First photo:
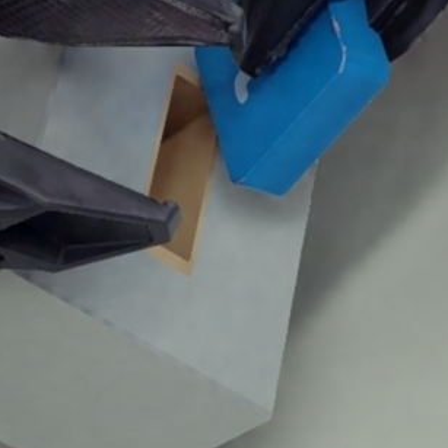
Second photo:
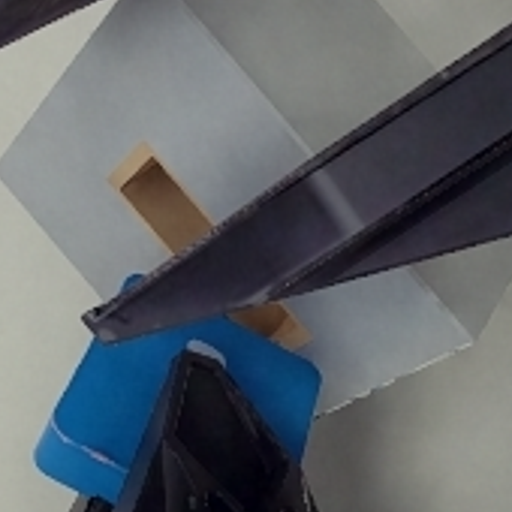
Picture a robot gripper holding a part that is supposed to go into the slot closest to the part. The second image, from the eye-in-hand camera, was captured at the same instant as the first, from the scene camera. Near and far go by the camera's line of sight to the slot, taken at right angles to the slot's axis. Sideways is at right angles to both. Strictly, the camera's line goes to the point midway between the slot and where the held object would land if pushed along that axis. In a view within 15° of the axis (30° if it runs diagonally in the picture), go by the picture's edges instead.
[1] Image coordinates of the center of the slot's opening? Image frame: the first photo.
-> [182, 166]

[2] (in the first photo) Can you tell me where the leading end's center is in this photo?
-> [233, 123]

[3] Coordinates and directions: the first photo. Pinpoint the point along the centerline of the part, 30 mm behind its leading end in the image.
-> [339, 3]

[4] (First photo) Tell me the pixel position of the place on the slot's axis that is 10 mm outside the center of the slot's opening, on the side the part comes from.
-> [220, 142]

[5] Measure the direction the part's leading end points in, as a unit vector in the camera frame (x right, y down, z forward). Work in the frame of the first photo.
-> [-0.57, 0.61, 0.55]

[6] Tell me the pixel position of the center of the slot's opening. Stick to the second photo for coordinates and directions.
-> [206, 256]

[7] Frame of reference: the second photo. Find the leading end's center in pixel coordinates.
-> [216, 335]

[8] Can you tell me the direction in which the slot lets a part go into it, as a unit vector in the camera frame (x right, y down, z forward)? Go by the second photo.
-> [0.56, -0.46, 0.69]

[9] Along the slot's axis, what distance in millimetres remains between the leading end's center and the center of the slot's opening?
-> 3.9 mm

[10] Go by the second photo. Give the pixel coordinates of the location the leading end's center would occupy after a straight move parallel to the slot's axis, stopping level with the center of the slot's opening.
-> [229, 322]

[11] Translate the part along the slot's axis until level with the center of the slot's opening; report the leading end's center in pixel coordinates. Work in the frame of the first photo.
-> [218, 133]

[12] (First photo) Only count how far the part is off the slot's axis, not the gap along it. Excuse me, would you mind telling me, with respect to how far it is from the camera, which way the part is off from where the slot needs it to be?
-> Too far from the camera

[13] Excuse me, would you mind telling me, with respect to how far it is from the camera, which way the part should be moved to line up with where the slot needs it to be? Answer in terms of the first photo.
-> Nearer the camera

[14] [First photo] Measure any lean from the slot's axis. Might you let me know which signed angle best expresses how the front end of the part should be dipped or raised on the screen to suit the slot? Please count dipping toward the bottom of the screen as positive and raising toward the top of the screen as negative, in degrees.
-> -13.3°

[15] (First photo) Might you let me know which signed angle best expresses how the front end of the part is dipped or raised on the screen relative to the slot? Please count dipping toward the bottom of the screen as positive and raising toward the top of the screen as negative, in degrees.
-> +13.3°

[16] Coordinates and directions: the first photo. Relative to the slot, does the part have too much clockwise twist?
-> No.

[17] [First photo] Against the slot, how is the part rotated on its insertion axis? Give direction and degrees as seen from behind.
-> Anticlockwise 15.6°

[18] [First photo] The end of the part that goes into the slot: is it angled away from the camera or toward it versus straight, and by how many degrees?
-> Toward the camera, 8.9°
